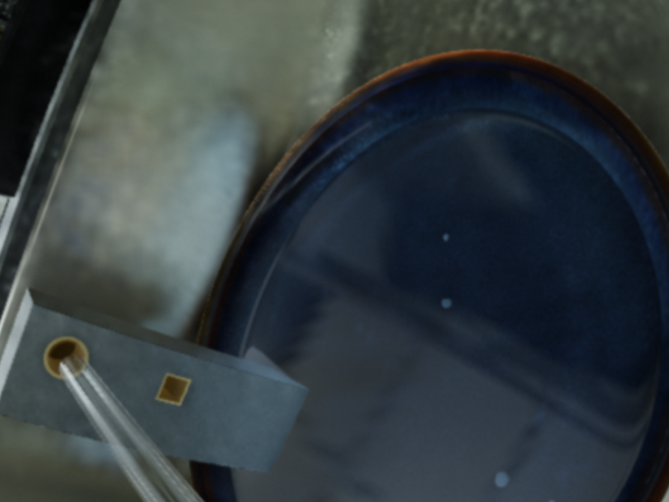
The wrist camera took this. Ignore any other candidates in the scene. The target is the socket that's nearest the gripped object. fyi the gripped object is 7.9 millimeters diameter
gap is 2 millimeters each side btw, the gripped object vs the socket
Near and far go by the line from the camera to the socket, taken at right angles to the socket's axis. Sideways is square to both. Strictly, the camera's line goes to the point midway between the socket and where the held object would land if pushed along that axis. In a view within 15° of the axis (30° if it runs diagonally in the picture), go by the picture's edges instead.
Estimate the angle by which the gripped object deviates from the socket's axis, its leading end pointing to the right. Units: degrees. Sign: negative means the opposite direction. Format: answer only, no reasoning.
-5
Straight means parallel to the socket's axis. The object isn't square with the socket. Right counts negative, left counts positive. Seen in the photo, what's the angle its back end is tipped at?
-5°
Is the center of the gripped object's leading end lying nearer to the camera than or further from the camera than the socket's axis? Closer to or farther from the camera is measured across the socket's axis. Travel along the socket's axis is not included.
Nearer
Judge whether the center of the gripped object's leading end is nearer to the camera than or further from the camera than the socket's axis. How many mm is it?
3.2 mm nearer
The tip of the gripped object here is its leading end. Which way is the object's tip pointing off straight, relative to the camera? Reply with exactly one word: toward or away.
toward
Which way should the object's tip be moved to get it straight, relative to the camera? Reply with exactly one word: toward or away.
away
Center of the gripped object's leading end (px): (73, 367)
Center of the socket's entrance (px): (66, 358)
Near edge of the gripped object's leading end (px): (67, 355)
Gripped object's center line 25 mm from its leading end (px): (104, 411)
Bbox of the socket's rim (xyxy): [47, 340, 84, 375]
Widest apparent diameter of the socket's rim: 38 px
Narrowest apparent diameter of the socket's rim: 35 px
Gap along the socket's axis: 17.7 mm
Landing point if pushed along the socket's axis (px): (64, 348)
